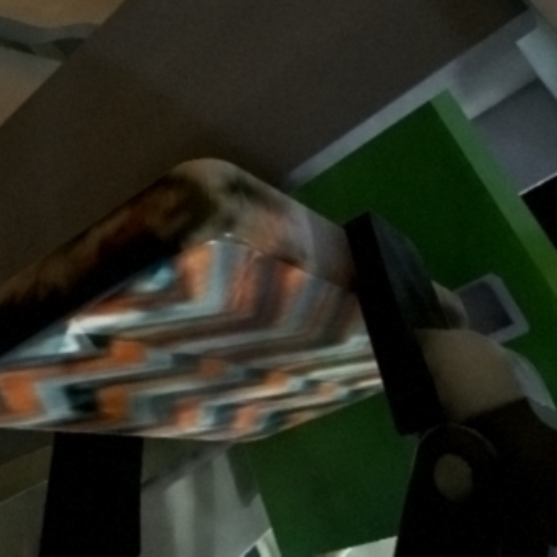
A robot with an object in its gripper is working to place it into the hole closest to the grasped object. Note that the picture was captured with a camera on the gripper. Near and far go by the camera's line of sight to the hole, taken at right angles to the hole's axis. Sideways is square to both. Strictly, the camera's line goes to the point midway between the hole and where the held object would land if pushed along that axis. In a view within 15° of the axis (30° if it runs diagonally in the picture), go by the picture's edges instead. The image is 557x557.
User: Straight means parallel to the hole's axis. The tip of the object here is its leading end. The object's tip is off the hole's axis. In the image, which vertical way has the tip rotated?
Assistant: Down
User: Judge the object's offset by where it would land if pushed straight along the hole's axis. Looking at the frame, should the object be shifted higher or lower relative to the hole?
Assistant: Lower
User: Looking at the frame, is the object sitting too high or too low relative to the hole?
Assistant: Too high
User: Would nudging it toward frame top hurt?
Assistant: Yes
